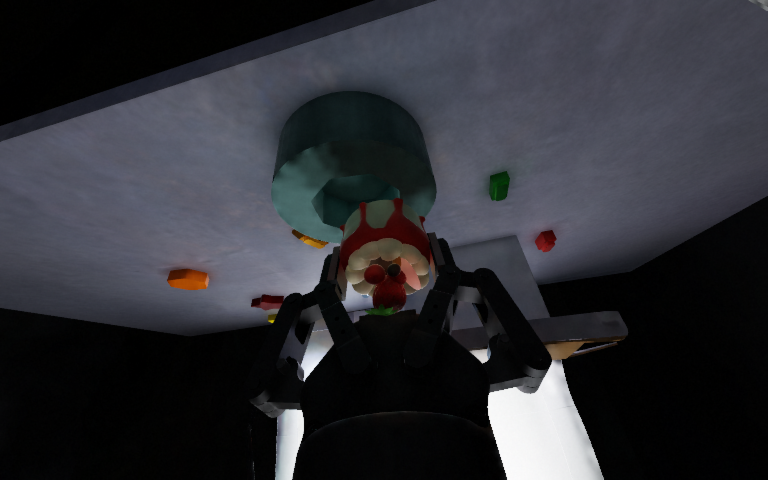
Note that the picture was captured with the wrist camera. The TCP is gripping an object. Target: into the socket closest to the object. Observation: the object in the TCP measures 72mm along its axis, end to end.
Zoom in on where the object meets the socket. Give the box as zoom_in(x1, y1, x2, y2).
zoom_in(210, 90, 470, 350)
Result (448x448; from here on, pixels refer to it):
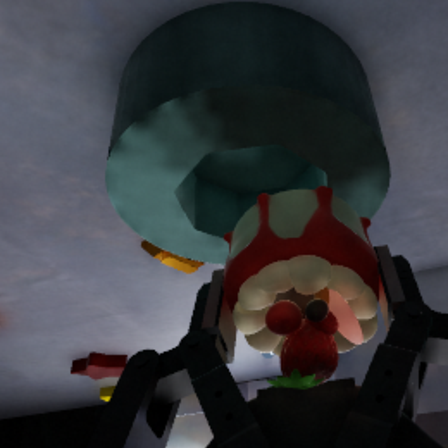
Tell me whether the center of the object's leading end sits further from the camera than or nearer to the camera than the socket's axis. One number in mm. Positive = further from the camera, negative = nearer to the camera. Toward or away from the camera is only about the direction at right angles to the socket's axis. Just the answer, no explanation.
13.0
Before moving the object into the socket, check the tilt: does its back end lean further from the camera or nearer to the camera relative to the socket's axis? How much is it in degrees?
18° nearer
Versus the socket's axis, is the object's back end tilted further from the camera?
no
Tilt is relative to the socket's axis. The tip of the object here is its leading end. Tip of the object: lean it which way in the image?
Left
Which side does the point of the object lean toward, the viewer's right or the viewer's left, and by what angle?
The viewer's right, 2°
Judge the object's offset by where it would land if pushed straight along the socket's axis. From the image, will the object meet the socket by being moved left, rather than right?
Yes
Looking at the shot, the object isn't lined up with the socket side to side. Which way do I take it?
Left
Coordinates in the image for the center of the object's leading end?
(298, 248)
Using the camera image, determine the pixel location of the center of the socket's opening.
(253, 201)
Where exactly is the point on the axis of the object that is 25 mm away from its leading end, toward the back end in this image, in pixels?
(301, 286)
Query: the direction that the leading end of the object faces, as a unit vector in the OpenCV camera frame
[-0.06, -0.67, 0.74]
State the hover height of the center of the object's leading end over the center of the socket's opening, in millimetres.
19.4
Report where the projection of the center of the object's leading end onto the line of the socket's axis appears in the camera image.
(255, 236)
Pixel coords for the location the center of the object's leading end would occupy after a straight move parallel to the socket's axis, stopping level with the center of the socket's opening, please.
(294, 214)
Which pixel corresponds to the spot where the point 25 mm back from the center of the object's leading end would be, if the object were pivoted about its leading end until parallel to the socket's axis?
(303, 297)
